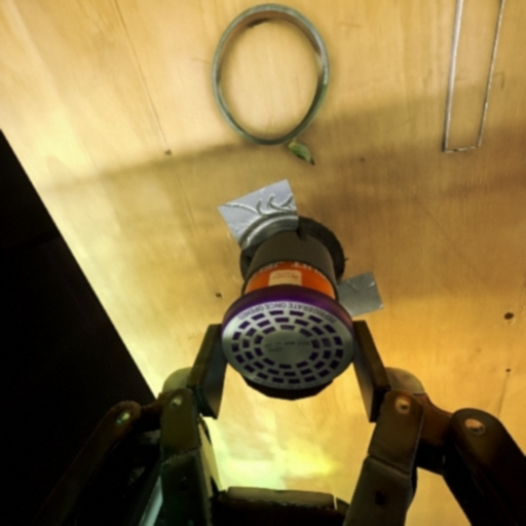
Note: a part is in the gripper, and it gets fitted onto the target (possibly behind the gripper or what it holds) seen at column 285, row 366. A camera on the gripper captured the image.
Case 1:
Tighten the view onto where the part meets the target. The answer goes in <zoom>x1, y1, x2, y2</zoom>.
<zoom>160, 160, 450, 450</zoom>
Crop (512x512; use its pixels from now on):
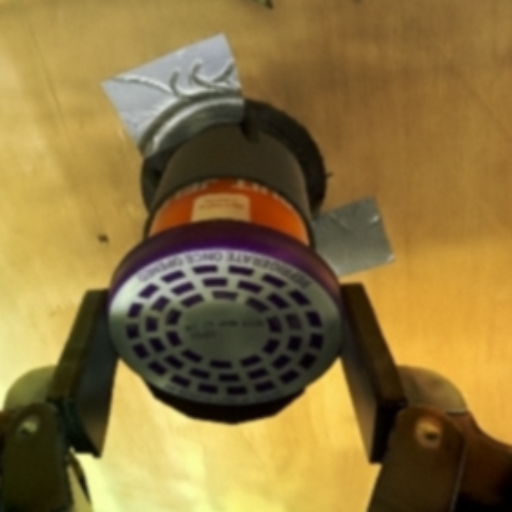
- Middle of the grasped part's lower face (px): (223, 310)
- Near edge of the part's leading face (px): (227, 218)
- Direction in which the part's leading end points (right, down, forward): [0.09, -0.55, 0.83]
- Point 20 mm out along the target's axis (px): (219, 417)
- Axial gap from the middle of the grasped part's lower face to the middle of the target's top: 9.4 mm
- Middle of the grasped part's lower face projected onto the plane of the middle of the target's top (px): (224, 288)
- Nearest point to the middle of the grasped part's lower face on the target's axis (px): (220, 387)
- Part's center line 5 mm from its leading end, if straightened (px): (222, 322)
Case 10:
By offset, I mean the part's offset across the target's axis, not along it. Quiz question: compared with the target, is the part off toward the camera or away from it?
Toward it
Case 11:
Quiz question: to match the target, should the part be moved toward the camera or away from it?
Away from it
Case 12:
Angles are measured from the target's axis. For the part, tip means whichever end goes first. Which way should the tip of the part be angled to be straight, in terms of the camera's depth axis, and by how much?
Away from the camera, 7°
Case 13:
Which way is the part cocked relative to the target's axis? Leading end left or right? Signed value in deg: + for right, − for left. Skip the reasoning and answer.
-1
